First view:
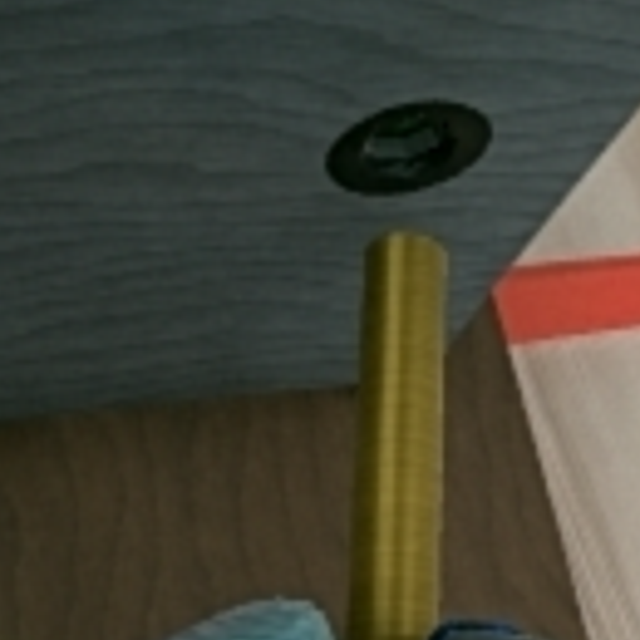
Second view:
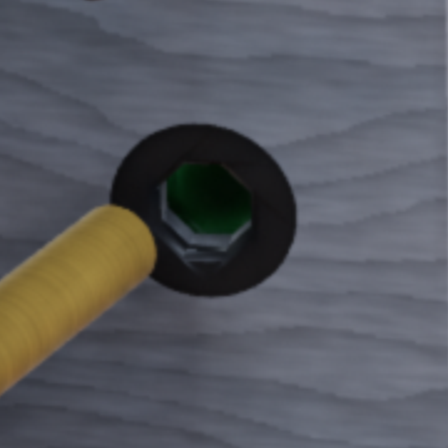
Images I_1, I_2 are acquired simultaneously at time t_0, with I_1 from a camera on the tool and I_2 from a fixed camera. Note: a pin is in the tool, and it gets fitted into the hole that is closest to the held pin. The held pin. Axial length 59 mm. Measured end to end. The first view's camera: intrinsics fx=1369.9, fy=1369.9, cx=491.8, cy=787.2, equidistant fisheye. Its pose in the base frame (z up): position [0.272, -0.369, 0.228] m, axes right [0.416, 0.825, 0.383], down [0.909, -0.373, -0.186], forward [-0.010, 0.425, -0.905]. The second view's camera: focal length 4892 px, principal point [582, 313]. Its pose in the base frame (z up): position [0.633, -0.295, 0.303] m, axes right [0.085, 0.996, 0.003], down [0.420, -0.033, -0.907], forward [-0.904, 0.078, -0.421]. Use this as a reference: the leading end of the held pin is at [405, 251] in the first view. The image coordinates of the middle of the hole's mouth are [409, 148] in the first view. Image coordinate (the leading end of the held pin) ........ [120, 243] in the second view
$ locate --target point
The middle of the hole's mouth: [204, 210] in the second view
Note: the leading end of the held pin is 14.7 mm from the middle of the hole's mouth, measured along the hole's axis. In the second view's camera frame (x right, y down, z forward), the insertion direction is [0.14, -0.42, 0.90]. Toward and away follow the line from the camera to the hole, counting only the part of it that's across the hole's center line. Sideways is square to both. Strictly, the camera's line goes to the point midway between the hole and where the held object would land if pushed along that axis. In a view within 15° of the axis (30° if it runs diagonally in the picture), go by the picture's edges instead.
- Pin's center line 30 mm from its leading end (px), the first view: [395, 527]
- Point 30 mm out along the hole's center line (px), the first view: [471, 399]

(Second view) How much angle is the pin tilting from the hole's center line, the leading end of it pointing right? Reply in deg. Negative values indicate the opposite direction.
14

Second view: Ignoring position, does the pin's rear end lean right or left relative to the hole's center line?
Left
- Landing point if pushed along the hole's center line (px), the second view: [154, 179]
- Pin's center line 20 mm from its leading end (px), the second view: [15, 325]

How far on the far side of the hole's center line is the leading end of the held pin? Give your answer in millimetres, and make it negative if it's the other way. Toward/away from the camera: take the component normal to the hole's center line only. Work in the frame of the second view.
-0.4
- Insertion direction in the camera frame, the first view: [-0.22, -0.97, 0.10]
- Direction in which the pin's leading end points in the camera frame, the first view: [0.00, -0.98, 0.22]
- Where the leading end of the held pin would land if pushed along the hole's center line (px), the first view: [376, 132]
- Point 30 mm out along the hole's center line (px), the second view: [134, 346]

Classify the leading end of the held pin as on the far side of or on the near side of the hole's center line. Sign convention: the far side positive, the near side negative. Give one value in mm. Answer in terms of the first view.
-4.7

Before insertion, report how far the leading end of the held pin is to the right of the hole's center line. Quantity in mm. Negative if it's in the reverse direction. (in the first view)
-2.9
